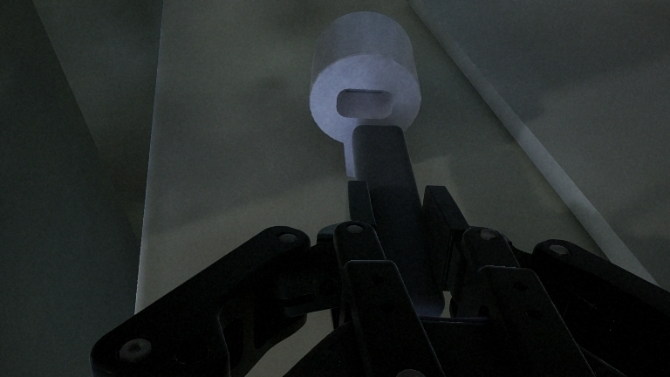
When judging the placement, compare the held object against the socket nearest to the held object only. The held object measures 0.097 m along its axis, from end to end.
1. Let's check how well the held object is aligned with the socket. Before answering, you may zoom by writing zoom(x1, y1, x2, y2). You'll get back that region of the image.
zoom(260, 70, 540, 350)
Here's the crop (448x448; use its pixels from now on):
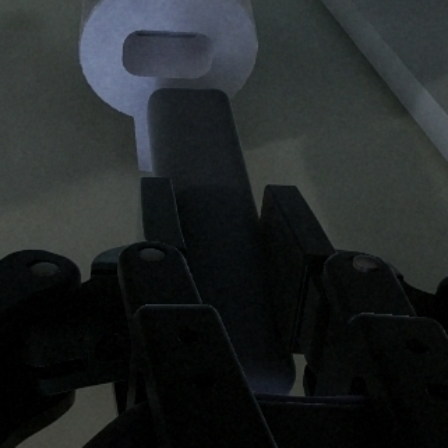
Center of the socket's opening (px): [167, 55]
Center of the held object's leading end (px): [186, 100]
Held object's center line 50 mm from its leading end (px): [208, 226]
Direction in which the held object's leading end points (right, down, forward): [-0.04, -0.70, 0.71]
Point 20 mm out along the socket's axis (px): [169, 99]
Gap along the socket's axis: 7.5 mm
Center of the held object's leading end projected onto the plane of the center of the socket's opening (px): [185, 84]
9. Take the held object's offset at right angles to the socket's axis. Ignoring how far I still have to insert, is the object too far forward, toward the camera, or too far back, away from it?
It's too far back.
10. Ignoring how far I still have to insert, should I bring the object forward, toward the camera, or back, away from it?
I should bring it forward.
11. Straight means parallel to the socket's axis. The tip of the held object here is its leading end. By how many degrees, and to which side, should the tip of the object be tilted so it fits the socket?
3.7° to the right
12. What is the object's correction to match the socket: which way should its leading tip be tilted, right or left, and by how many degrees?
Right, 3.7 degrees
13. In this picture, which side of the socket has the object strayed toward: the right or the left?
It has strayed toward the right.
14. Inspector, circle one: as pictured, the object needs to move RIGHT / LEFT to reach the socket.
Left
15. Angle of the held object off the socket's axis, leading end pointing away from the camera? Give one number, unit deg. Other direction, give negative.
+1.2
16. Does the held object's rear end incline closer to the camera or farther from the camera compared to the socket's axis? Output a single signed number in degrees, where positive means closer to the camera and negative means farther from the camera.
+1.2
